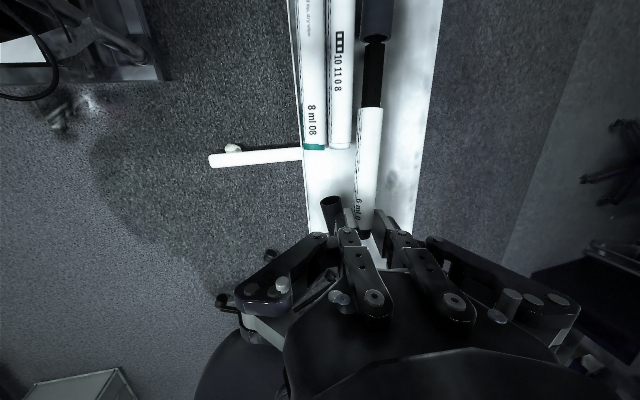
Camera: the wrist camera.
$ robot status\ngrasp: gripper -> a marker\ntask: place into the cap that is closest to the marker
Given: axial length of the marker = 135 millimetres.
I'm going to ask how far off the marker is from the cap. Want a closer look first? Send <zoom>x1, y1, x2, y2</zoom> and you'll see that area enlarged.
<zoom>300, 20, 430, 150</zoom>
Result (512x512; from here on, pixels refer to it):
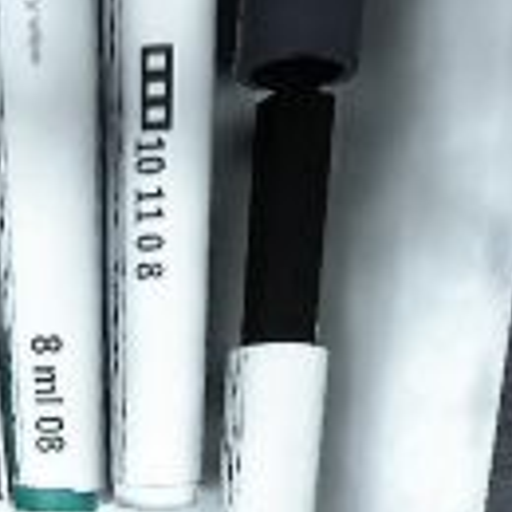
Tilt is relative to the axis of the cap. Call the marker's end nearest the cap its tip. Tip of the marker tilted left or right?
Left
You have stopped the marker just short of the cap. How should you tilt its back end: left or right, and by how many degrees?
Left, 2°
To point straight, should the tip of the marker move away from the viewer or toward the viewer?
toward
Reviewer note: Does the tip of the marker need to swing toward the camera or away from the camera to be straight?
The tip needs to swing 8° toward the camera.
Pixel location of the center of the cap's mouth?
x=296, y=71
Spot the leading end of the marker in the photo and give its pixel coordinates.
x=295, y=107
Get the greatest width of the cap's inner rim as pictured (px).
96
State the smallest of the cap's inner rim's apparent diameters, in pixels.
33
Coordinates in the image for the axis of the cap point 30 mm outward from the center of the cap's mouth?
x=276, y=277
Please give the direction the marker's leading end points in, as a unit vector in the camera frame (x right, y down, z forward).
[0.02, -0.97, -0.24]
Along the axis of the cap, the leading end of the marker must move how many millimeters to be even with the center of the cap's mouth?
4 mm
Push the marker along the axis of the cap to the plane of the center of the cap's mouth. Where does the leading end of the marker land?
x=298, y=76
